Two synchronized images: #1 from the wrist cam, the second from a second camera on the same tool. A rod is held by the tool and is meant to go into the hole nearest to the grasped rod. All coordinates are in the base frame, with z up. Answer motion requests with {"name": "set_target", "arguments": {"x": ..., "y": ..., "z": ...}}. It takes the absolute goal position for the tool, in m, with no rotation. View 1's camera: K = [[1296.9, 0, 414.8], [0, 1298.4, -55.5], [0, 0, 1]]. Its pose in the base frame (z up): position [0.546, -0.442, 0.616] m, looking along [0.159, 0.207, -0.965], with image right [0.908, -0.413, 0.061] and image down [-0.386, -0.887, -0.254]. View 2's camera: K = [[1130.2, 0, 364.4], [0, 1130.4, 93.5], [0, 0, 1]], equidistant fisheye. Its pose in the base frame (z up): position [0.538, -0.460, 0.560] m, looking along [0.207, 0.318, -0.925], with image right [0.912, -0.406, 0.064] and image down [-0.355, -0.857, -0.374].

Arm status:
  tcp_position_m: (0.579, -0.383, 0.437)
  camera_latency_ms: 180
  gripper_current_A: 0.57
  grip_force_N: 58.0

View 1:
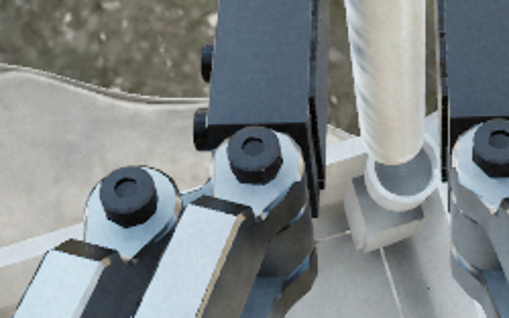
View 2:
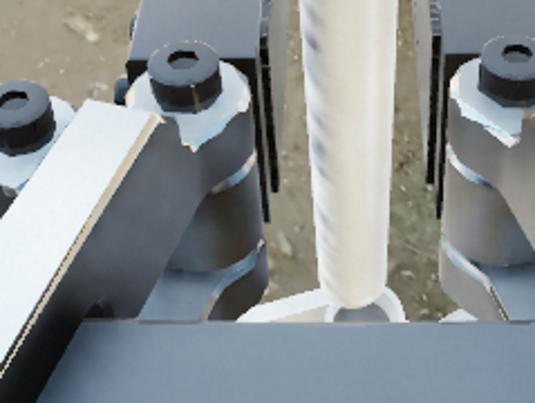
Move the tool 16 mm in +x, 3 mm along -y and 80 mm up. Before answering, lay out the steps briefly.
Now at (0.579, -0.383, 0.437)
Move by (0.016, -0.003, 0.080)
x: 0.579 + 0.016 = 0.595
y: -0.383 - 0.003 = -0.386
z: 0.437 + 0.080 = 0.517
So: {"name": "set_target", "arguments": {"x": 0.595, "y": -0.386, "z": 0.517}}
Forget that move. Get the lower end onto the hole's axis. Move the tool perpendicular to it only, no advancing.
{"name": "set_target", "arguments": {"x": 0.581, "y": -0.389, "z": 0.437}}
